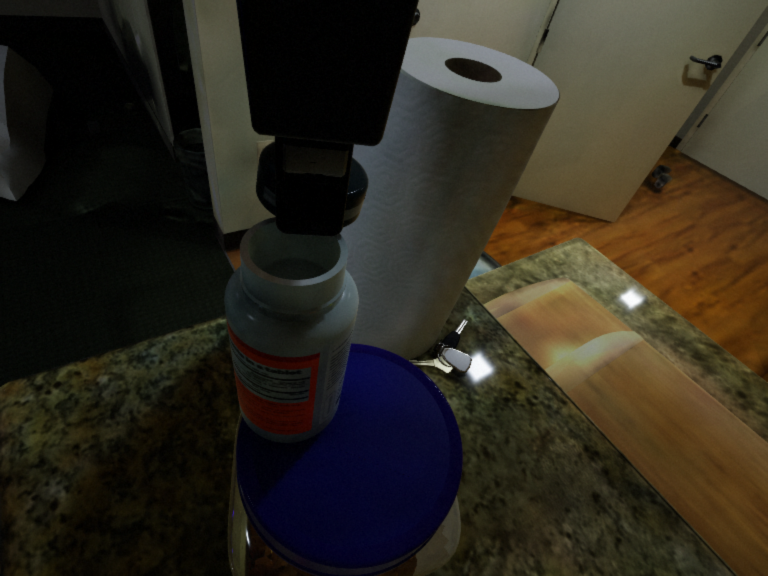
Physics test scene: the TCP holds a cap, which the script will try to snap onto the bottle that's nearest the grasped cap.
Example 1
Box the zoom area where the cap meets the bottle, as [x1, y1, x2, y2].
[210, 120, 410, 320]
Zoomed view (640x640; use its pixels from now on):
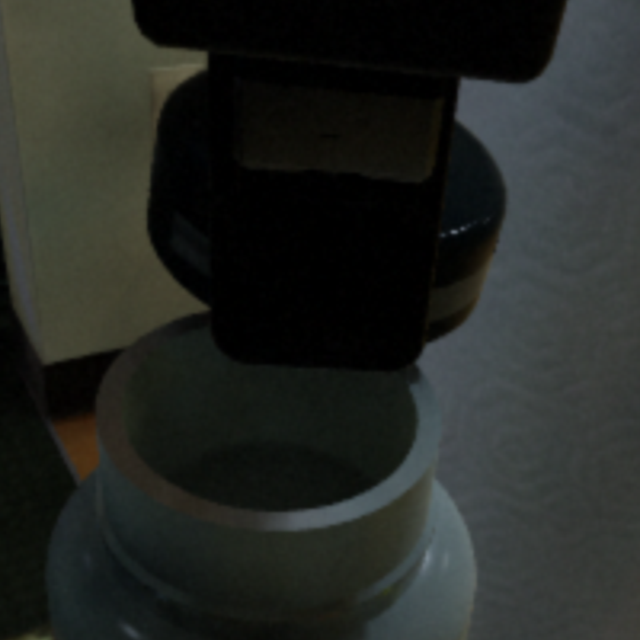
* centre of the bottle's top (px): (273, 408)
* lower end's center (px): (319, 249)
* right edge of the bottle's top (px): (443, 419)
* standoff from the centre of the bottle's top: 5.1 mm
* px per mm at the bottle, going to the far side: 6.2
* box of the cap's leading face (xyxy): [146, 157, 479, 354]
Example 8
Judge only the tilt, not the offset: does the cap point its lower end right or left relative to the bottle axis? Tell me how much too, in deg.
8 degrees left
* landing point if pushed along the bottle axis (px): (317, 285)
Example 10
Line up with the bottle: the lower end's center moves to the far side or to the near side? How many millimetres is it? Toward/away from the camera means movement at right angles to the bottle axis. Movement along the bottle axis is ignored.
22.7 mm to the near side
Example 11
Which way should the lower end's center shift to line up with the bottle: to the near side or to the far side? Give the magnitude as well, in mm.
22.7 mm to the near side
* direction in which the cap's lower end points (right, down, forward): [-0.30, 0.69, 0.66]
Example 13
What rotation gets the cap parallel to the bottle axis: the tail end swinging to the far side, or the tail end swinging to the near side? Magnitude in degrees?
2 degrees to the near side
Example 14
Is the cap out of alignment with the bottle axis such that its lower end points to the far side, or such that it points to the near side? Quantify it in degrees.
2 degrees to the near side
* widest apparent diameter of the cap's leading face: 341 px
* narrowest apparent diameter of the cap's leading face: 182 px
